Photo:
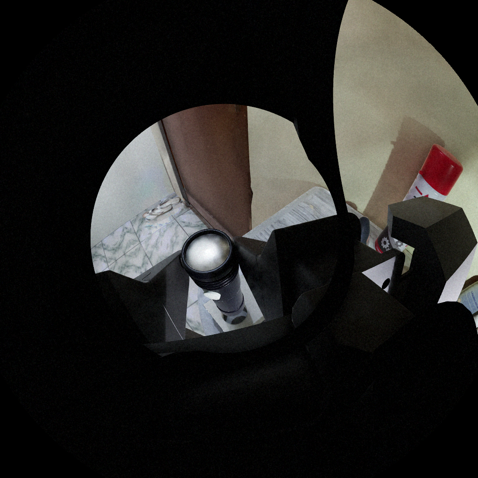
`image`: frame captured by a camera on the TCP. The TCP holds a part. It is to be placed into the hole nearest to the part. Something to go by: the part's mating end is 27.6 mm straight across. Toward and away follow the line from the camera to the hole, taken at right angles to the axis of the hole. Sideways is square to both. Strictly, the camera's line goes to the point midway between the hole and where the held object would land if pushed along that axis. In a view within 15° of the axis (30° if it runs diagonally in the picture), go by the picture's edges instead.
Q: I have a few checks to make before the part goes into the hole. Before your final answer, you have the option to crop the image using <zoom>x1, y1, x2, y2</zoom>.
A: <zoom>180, 260, 280, 360</zoom>
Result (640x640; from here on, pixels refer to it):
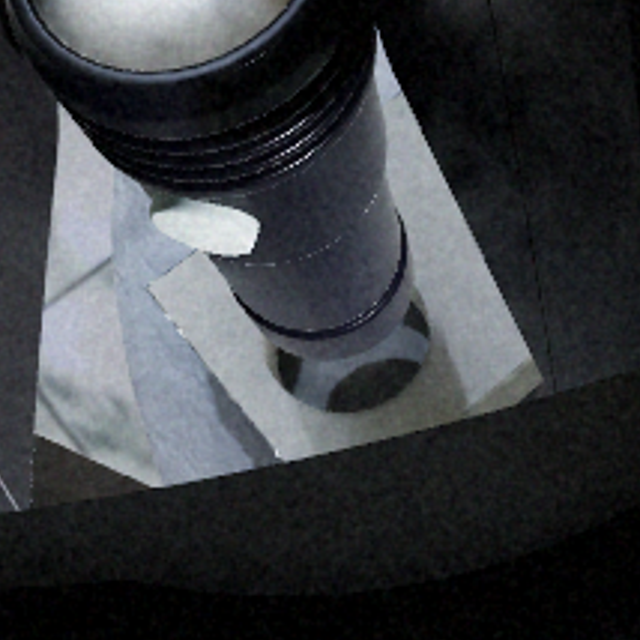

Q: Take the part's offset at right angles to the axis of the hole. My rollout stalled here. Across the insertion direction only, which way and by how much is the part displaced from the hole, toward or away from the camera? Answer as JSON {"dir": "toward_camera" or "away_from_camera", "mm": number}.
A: {"dir": "away_from_camera", "mm": 4}
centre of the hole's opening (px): [344, 330]
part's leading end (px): [328, 278]
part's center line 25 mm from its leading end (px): [305, 231]
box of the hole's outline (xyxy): [260, 251, 429, 413]
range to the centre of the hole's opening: 21.5 cm
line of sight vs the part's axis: 17.5 degrees
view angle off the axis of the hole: 14.7 degrees
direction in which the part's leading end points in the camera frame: [0.09, 0.58, 0.81]

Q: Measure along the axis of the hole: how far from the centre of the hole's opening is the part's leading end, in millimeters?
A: Hard to tell from nearly end-on: probably 3 to 26 mm. A look from the side would help.
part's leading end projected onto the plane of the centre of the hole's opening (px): [342, 310]
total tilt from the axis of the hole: 0.8 degrees
